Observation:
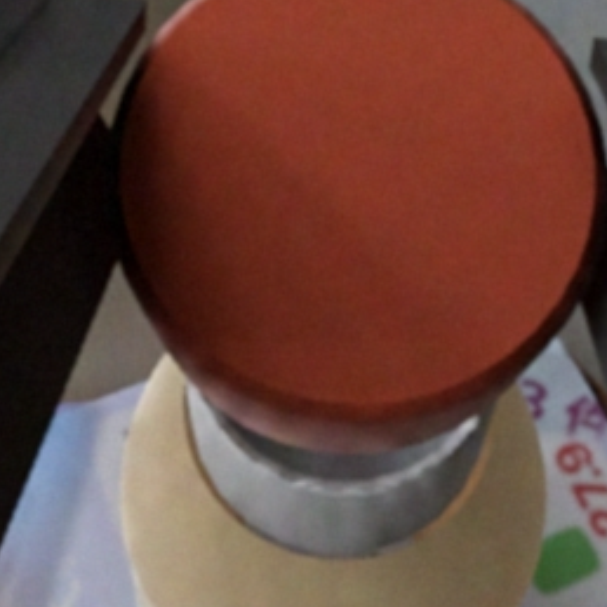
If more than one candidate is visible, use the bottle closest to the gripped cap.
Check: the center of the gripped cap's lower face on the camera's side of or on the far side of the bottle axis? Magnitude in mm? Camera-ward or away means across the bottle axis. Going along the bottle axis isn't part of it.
2.1 mm to the camera's side
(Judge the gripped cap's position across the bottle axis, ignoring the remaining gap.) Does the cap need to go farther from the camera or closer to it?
Farther from the camera, by 2.1 mm.
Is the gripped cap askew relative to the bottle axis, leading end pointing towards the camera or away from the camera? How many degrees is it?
14 degrees away
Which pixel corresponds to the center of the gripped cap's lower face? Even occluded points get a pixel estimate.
[350, 227]
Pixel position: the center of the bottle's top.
[344, 336]
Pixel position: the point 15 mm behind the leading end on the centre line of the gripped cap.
[355, 178]
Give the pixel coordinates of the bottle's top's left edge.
[182, 322]
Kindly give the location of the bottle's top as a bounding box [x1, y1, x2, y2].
[182, 198, 505, 500]
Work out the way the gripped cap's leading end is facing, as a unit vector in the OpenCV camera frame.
[0.00, 0.42, 0.91]
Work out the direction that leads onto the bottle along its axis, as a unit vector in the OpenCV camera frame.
[-0.01, 0.63, 0.78]
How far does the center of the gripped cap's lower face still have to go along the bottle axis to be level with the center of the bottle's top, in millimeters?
27.7 mm
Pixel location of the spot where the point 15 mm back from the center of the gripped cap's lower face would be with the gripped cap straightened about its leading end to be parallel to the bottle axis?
[357, 137]
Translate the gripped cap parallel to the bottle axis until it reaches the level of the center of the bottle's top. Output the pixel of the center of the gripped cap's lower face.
[340, 354]
